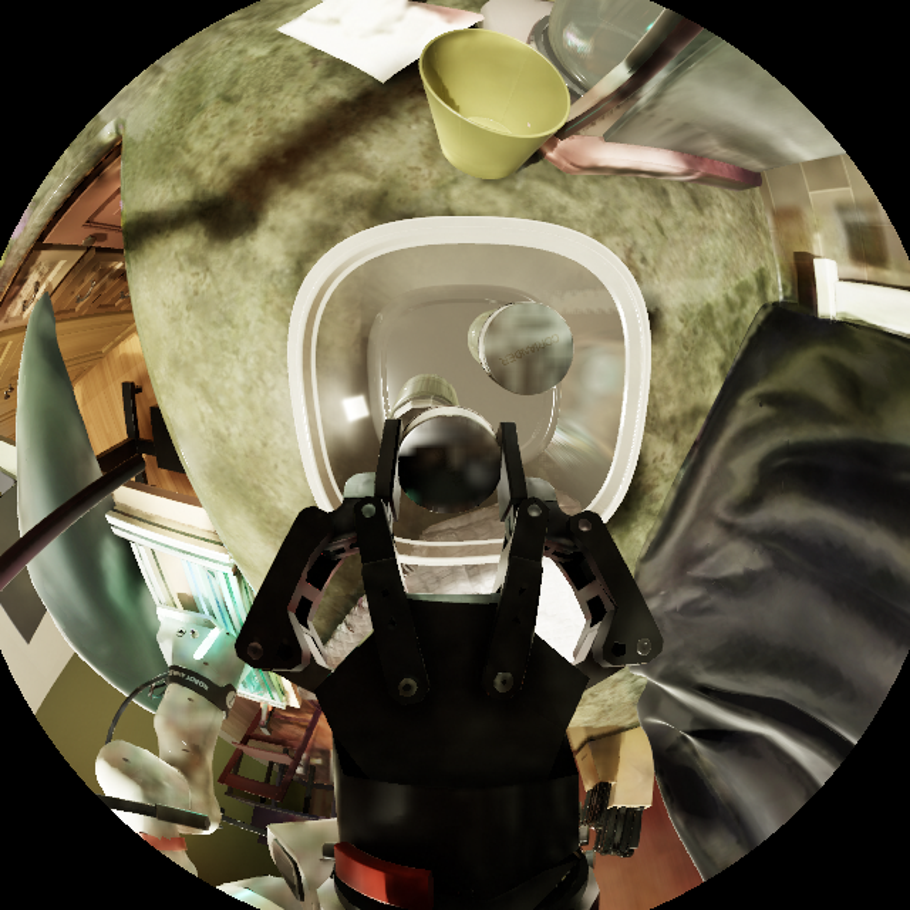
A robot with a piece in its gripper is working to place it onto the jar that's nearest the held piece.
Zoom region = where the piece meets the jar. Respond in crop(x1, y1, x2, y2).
crop(330, 340, 540, 550)
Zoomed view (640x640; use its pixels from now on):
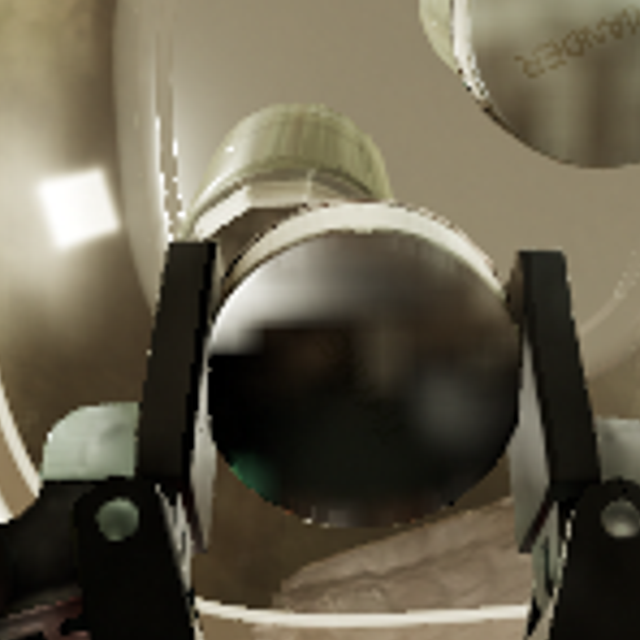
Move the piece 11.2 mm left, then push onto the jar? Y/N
Yes. It's already straight, so go ahead.
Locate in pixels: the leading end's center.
[361, 349]
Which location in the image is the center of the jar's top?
[286, 310]
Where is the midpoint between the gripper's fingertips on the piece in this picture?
[360, 279]
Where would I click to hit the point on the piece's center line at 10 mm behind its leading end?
[362, 376]
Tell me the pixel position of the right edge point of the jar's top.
[405, 310]
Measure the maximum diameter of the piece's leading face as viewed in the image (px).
310 px
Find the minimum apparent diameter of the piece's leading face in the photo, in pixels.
289 px
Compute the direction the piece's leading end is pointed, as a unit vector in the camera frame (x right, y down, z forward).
[-0.04, -0.35, 0.93]
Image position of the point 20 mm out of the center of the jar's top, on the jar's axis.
[281, 359]
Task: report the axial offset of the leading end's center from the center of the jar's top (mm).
16.7 mm
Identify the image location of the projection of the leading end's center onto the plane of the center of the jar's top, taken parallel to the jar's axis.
[357, 310]
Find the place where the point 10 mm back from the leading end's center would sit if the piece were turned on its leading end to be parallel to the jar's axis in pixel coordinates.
[363, 378]
